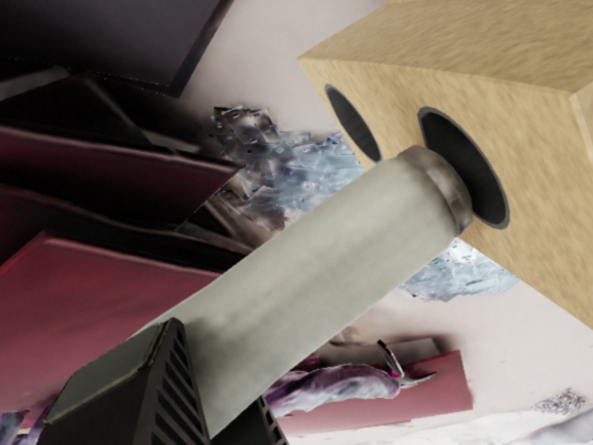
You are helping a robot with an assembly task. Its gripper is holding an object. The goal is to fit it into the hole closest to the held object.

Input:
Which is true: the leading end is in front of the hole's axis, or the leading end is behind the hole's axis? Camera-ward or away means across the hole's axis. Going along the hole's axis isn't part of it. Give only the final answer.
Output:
Behind
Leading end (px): [449, 180]
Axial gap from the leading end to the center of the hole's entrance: 1.0 mm
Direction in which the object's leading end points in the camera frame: [0.80, -0.60, -0.01]
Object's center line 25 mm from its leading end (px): [363, 242]
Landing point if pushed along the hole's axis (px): [452, 177]
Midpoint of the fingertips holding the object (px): [172, 379]
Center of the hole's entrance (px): [461, 169]

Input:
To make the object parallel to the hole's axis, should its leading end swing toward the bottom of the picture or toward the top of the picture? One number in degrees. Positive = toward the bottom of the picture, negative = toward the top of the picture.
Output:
1
